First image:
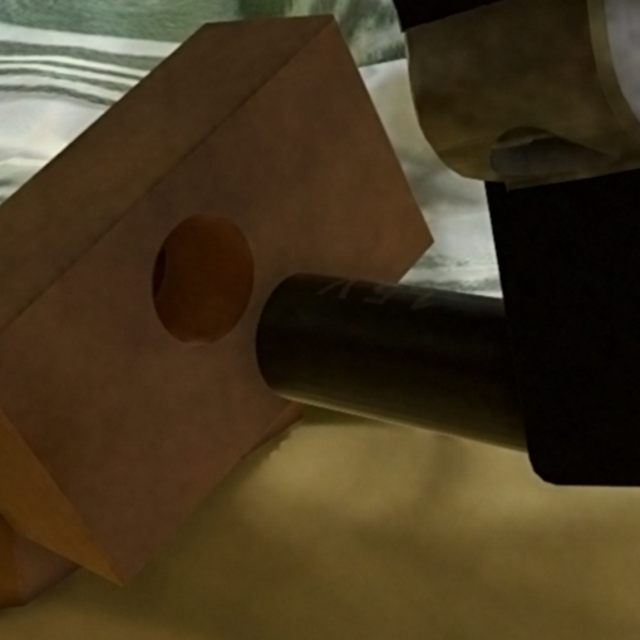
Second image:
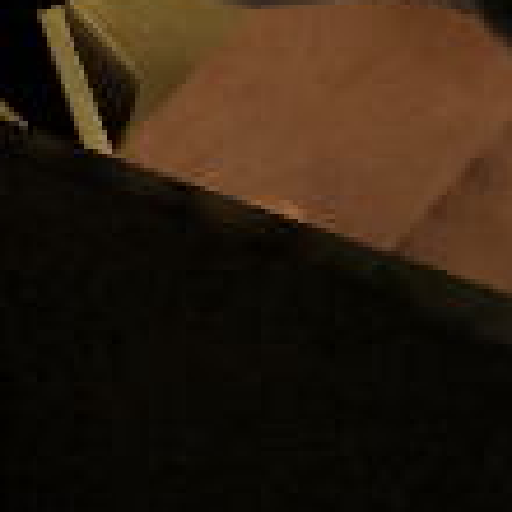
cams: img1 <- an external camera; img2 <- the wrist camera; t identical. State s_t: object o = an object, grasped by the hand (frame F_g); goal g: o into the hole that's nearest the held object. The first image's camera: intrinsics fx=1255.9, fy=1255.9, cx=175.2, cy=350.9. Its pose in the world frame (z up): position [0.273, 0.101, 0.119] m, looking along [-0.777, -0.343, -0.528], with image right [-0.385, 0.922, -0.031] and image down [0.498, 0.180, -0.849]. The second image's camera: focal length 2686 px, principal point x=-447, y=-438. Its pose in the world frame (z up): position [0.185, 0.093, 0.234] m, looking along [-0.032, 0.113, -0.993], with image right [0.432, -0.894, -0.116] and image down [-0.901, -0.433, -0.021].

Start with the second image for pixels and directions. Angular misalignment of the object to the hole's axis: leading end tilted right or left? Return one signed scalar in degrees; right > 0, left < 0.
5
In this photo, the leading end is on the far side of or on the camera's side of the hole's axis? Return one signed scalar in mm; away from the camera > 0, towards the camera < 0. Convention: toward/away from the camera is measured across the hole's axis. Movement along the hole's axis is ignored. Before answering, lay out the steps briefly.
The second image: leading end at x=76, y=155, hole at x=210, y=281
The first image: leading end at x=286, y=333, hole at x=204, y=279
Let g be the gap along the axis, d the offset away from the second image's camera, and s the offset to the right in the second image
s ≈ -1.9 mm
In the second image it looks 11.6 mm out along the axis: 0.87 g + 0.49 d = 11.6
In the first image it looks 4.2 mm across the axis (down is positive): 0.86 d + 0.51 s = 4.2
Solving: g = 9.9 mm, d = 6.0 mm
So: 6.0
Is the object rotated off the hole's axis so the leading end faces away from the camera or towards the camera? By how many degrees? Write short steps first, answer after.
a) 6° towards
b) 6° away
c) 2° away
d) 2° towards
If it were straight, the object would be seen about 64° from end-on
It's seen about 66° from end-on
Its tail end leans 66 - 64 = 2° away from the camera, so its leading end points towards the camera
So: d
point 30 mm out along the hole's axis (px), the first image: x=402, y=314
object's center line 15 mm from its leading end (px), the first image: x=396, y=353
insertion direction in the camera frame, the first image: [-0.62, -0.16, 0.77]
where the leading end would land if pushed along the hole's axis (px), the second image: x=160, y=261
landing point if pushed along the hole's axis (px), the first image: x=228, y=320
